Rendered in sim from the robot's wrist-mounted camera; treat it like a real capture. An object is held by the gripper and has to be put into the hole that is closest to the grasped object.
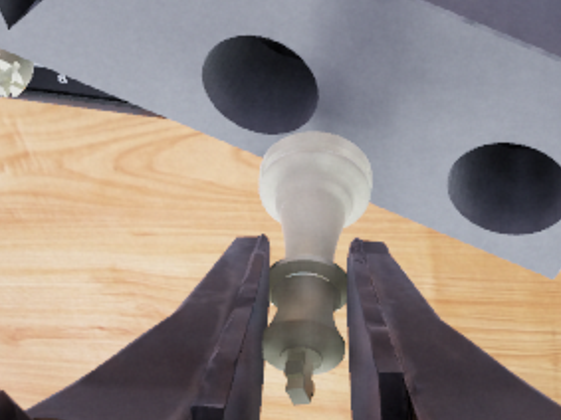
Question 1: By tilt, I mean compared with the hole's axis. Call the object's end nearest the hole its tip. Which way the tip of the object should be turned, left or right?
It should be turned to the right.

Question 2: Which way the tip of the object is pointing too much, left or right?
It points too much to the left.
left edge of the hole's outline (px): (203, 62)
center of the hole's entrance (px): (259, 86)
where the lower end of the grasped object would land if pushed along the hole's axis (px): (338, 113)
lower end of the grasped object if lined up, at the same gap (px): (230, 143)
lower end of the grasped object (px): (316, 172)

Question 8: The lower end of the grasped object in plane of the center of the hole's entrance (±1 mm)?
no
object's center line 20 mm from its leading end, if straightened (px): (285, 253)
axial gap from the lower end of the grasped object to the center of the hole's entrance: 17.4 mm
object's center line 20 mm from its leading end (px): (309, 257)
